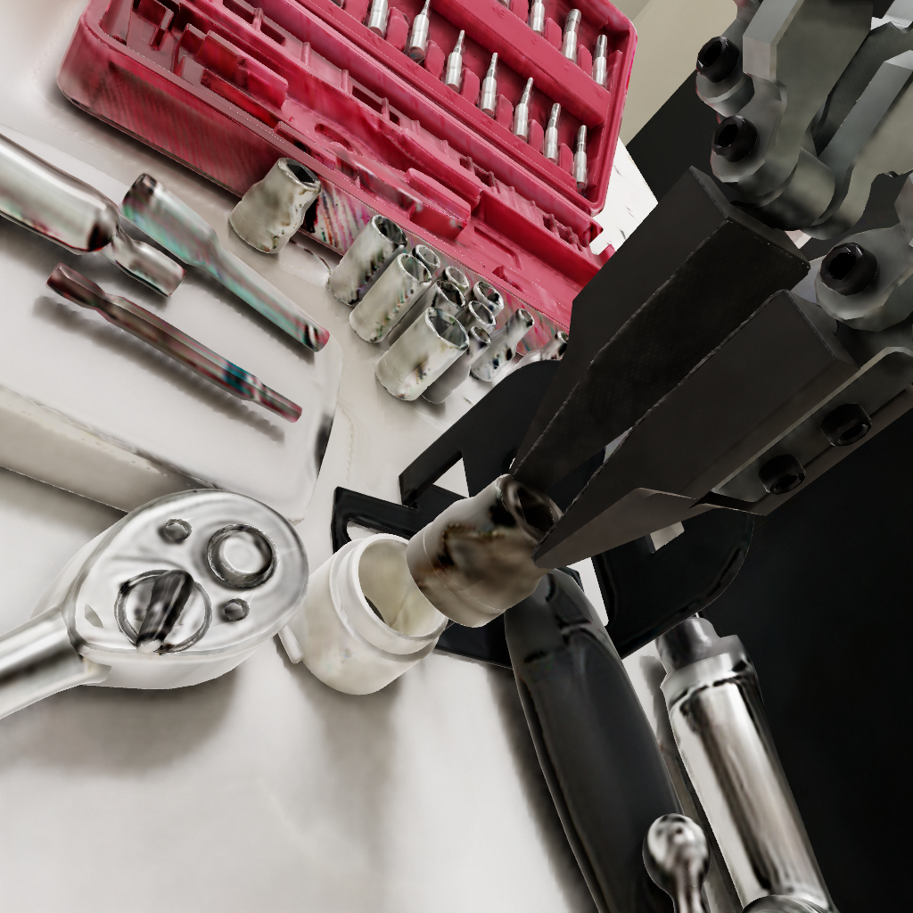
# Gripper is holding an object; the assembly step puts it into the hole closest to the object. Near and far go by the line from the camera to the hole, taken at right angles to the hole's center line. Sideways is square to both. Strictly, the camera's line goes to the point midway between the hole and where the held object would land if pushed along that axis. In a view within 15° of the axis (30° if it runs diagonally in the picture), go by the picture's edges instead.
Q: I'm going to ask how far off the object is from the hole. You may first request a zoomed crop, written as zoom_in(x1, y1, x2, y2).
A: zoom_in(340, 470, 660, 790)
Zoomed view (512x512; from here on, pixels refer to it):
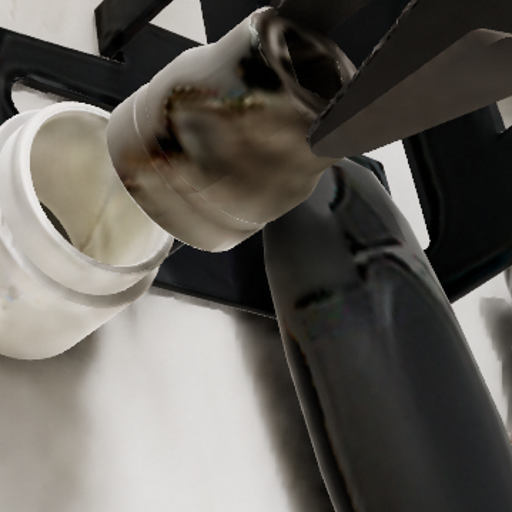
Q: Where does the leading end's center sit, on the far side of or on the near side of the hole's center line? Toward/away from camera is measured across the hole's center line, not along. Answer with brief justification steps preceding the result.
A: Leading end at (173, 178), hole at (102, 186)
Gap along the axis ≈ 10.6 mm
Pushed straight in, it lands at (119, 223)
Its miss has a component of 10.4 px to the near side
Scale that way ≈ 5.55 px/mm
Offset = 10.4 / 5.55 = 1.9 mm
=> Near side
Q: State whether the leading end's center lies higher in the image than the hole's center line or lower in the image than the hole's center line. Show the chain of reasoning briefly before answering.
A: Leading end at (173, 178), hole at (102, 186)
Gap along the axis ≈ 10.6 mm
Pushed straight in, it lands at (119, 223)
Its miss has a component of 39.2 px toward the bottom of the picture
Scale that way ≈ 8.41 px/mm
Offset = 39.2 / 8.41 = 4.7 mm
=> Lower
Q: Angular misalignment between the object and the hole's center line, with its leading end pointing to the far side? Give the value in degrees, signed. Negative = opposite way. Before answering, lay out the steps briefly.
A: If it were straight, the object would be seen about 52° from end-on
It's seen about 54° from end-on
Its rear end leans 54 - 52 = 2° to the far side, so its leading end points to the near side
=> -2
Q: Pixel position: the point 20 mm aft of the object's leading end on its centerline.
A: (291, 82)
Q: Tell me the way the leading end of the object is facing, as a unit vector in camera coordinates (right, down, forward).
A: [-0.64, 0.59, 0.50]
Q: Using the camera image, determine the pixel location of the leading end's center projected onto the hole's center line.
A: (155, 140)
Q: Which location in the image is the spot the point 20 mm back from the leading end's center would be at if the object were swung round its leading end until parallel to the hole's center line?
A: (288, 83)
